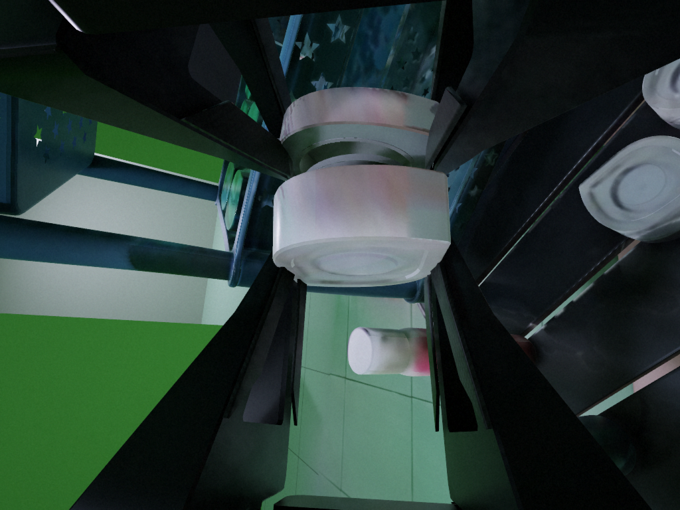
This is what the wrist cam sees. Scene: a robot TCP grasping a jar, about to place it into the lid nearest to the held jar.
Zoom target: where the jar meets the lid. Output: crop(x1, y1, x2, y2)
crop(260, 80, 480, 300)
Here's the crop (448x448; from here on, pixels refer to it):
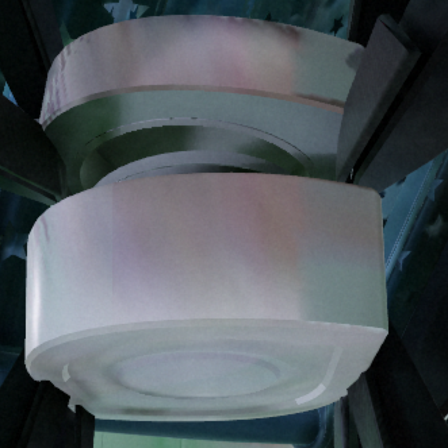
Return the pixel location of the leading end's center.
[196, 214]
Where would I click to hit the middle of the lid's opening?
[194, 191]
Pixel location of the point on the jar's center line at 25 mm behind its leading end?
[199, 364]
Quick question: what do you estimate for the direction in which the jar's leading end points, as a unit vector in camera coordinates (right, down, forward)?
[0.00, -0.96, 0.30]
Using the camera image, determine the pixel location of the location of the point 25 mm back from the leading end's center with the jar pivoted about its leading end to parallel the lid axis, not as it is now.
[183, 366]
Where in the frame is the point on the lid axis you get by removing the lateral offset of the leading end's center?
[192, 221]
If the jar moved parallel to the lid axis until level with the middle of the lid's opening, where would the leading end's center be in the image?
[198, 184]
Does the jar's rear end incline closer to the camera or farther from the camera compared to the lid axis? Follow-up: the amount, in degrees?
closer, 4°
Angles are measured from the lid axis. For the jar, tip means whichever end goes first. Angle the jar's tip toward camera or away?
toward
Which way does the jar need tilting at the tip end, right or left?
Right
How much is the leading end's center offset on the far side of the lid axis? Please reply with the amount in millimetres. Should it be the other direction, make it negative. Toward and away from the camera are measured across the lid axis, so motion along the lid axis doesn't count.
-2.4
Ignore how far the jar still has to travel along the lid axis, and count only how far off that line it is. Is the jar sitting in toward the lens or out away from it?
in
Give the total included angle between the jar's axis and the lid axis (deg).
6°
